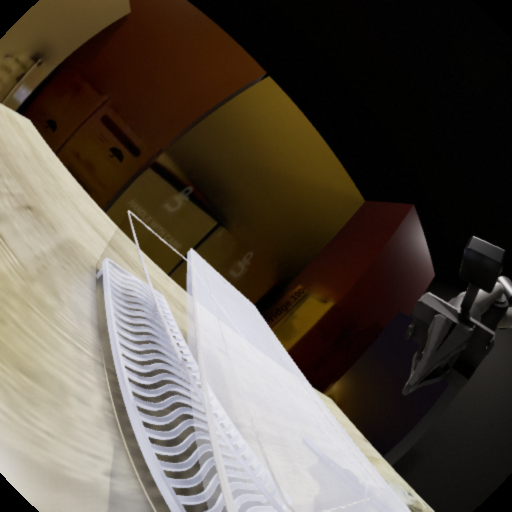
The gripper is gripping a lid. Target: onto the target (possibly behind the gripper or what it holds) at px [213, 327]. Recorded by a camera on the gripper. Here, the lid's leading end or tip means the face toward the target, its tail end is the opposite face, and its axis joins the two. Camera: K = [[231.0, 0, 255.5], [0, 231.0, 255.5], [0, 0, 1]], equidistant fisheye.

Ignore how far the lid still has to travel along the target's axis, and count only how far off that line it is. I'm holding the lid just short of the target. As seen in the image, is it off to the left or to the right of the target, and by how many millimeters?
To the right, 27.8 mm
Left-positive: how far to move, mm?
27.8 mm
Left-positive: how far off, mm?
-27.8 mm
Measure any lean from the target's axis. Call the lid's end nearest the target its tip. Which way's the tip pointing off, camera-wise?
Away from the camera.
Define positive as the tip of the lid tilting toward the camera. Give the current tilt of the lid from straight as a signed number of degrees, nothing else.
-1.6
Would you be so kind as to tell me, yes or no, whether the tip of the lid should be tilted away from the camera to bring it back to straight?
No
